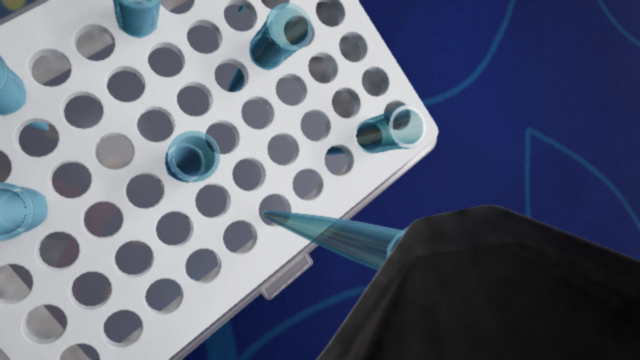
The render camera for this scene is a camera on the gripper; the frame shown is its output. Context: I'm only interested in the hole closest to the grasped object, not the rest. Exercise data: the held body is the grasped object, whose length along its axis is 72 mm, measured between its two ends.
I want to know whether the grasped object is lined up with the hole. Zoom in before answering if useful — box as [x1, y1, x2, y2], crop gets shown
[220, 150, 340, 270]
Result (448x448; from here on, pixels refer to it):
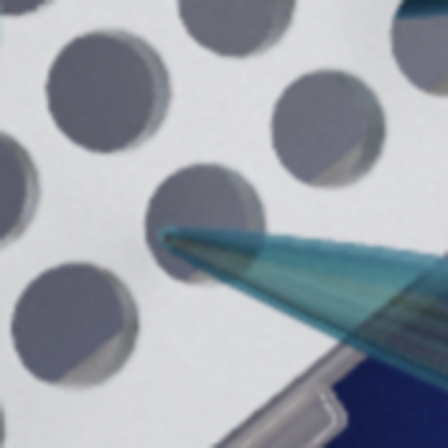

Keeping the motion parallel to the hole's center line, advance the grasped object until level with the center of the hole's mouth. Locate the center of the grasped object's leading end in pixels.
[167, 237]

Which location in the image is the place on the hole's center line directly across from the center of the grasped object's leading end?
[206, 225]

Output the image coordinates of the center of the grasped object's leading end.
[168, 237]

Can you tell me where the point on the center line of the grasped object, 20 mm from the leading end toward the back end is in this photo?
[317, 282]

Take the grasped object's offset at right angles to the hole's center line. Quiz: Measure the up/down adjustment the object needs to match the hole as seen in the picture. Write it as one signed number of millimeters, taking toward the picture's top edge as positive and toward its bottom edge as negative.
+1 mm

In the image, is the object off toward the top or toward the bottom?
Bottom

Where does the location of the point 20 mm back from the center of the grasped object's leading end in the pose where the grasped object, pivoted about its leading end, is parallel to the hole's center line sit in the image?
[261, 244]

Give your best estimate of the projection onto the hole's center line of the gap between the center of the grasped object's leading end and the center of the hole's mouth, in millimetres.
0

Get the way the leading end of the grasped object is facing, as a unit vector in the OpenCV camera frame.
[-0.50, -0.06, 0.86]

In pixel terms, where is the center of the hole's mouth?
[205, 225]

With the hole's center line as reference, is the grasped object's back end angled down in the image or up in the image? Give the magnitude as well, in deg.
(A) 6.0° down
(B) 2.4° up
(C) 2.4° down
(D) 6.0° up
A

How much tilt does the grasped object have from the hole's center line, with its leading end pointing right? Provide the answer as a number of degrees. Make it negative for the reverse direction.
-9.6
